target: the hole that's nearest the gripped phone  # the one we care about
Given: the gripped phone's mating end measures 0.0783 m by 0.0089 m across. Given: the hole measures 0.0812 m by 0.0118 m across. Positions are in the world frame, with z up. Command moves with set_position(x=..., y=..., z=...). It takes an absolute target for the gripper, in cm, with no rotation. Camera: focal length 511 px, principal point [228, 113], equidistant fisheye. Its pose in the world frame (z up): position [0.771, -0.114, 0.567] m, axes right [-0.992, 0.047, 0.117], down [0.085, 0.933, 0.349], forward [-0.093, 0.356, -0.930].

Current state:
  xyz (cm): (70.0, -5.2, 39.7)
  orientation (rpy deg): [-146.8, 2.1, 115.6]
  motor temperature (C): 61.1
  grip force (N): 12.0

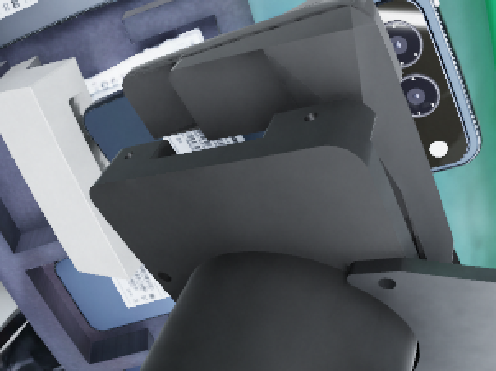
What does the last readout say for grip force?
12.0 N

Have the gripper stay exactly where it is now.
set_position(x=70.0, y=-5.2, z=39.7)
